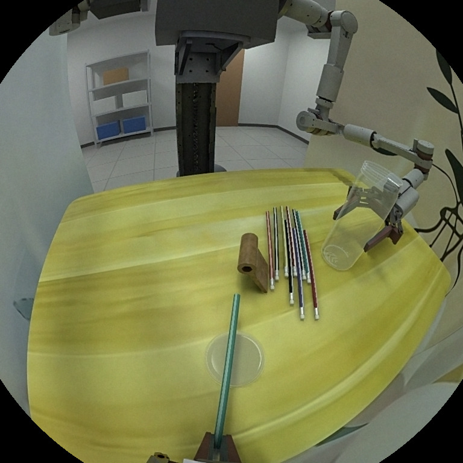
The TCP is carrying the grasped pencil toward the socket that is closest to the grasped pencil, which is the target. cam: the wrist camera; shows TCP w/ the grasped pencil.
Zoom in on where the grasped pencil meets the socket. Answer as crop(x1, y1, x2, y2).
crop(200, 240, 300, 340)
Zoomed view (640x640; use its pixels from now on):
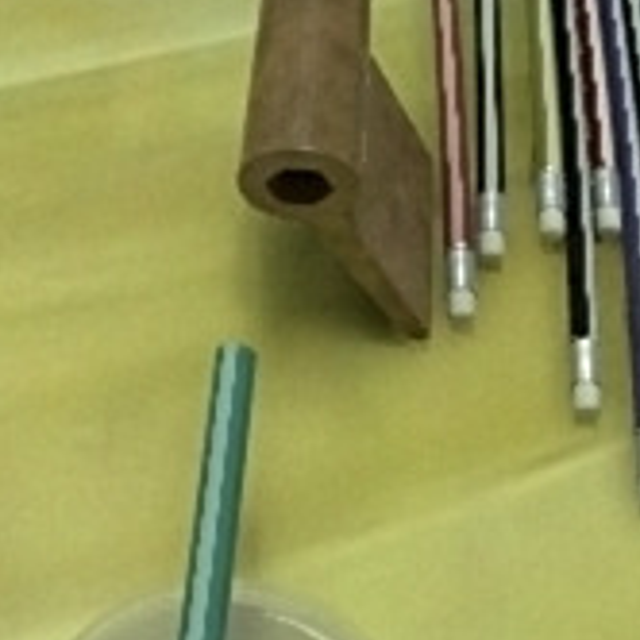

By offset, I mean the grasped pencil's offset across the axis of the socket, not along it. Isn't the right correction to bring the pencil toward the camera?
Yes

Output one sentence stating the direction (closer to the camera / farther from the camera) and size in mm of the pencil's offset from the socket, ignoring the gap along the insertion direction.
The pencil is 8.3 mm farther from the camera.

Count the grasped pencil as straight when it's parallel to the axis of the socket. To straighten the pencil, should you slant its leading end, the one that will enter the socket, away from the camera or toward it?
toward

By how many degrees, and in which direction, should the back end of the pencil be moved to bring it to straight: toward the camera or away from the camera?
3°, away from the camera
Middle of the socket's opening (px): [299, 187]
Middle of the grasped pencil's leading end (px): [236, 353]
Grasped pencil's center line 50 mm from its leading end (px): [204, 619]
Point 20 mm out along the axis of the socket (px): [290, 278]
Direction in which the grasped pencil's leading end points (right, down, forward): [0.11, -0.64, 0.76]
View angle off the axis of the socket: 55 degrees
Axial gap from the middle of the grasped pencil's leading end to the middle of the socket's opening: 31.9 mm
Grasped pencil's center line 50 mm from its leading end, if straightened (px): [200, 622]
